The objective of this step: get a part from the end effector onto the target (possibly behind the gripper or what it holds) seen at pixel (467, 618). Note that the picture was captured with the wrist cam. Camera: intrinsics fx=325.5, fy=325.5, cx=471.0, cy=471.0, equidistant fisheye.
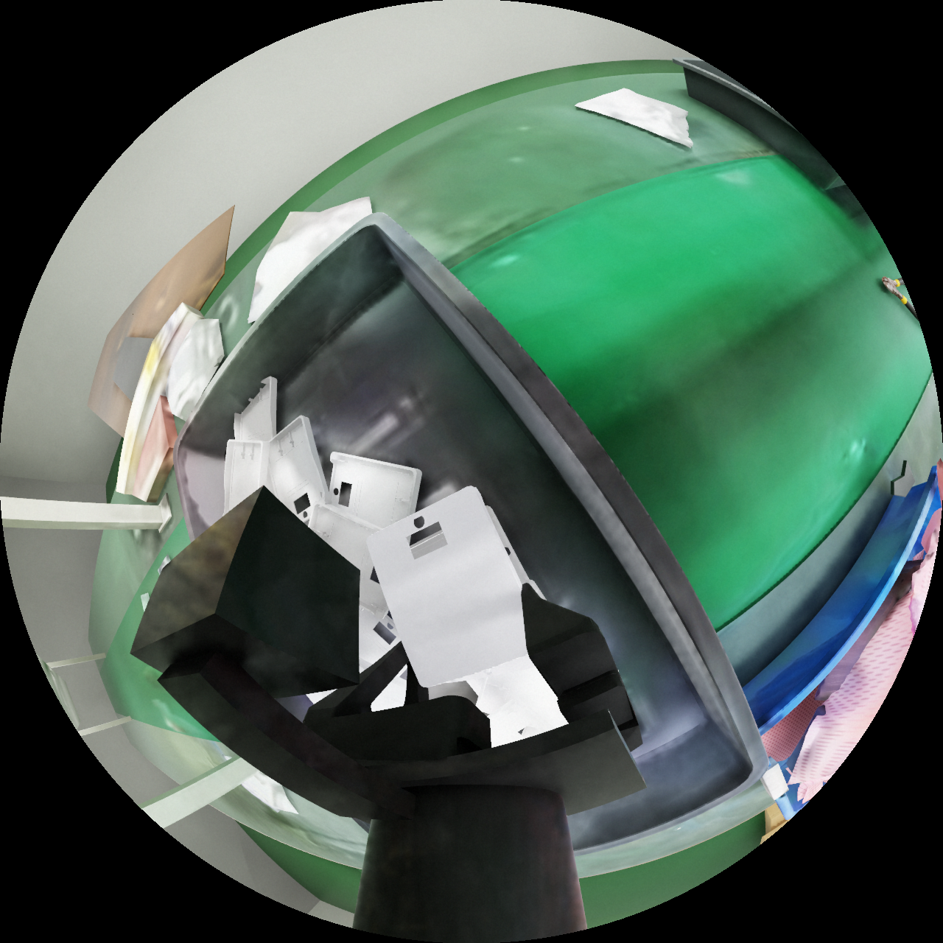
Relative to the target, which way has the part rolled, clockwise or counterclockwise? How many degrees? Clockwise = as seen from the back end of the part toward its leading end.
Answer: 7 deg counterclockwise
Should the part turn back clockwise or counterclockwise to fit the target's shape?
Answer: clockwise
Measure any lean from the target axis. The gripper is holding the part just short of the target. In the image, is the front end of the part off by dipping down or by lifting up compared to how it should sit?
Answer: down
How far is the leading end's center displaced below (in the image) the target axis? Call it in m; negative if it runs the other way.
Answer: -0.027
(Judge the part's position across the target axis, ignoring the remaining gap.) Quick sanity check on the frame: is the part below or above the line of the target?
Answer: Above
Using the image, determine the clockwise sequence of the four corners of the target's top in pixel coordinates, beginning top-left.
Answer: [398, 566], [496, 535], [541, 666], [443, 684]
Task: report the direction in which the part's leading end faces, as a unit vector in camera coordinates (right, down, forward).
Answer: [0.26, 0.28, 0.92]
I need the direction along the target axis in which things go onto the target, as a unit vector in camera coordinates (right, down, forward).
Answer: [0.28, 0.08, 0.96]
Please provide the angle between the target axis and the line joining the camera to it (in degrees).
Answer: 27
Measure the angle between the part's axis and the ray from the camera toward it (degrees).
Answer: 19
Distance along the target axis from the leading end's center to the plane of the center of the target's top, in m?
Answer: 0.030 m
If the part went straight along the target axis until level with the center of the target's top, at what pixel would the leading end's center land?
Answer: [469, 576]
